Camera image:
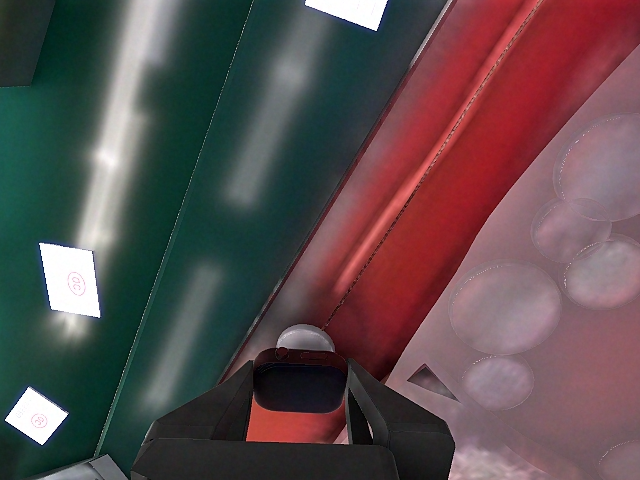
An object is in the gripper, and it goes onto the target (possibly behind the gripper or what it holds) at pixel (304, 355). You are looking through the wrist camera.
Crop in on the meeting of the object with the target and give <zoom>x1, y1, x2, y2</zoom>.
<zoom>240, 310, 380, 450</zoom>
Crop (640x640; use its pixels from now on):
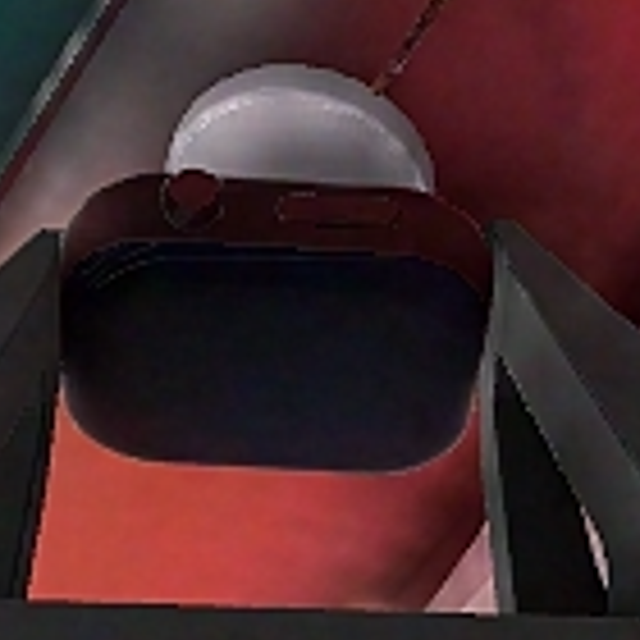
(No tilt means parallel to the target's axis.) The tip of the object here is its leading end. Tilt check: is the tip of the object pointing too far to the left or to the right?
left
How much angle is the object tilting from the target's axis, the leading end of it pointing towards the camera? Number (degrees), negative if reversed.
13
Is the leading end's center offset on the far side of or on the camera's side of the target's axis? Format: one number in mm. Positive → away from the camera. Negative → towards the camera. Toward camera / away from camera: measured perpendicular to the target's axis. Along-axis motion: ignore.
1.7
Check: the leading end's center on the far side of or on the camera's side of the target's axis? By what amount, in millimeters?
1.7 mm to the far side
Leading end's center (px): (276, 277)
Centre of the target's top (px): (293, 208)
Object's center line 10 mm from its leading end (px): (270, 361)
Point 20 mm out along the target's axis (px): (260, 334)
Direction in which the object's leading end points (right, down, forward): [0.02, -0.60, 0.80]
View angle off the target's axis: 39°
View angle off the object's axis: 54°
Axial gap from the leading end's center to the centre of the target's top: 9.4 mm
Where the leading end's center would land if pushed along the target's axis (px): (291, 220)
